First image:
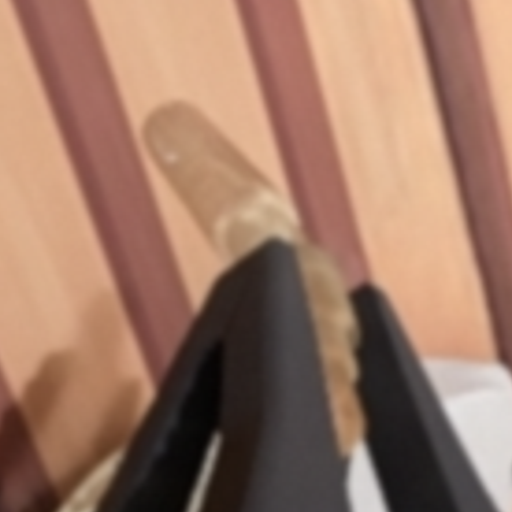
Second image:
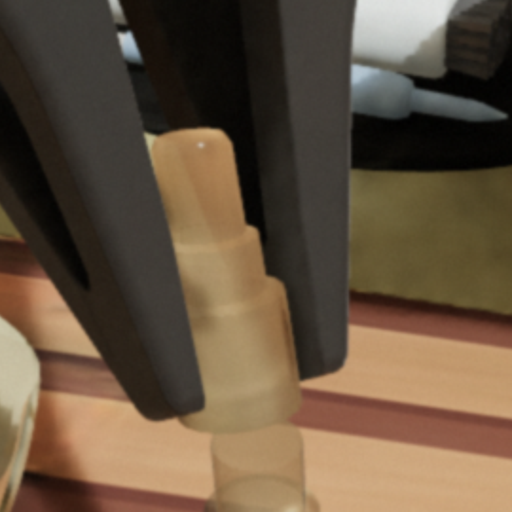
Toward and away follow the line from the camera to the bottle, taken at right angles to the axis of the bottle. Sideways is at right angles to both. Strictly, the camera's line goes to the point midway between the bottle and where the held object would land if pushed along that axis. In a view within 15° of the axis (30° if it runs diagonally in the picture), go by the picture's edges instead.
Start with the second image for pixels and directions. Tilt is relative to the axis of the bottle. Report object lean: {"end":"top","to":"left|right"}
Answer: {"end":"top","to":"left"}

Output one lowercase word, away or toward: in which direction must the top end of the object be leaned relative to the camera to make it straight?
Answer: toward

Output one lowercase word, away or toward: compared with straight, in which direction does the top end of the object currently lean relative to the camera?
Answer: away

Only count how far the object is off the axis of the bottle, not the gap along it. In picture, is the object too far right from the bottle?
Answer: No

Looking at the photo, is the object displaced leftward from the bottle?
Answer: Yes

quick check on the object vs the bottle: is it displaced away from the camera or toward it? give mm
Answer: away from the camera, 1 mm

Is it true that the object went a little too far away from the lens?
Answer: Yes

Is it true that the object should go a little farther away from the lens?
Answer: No
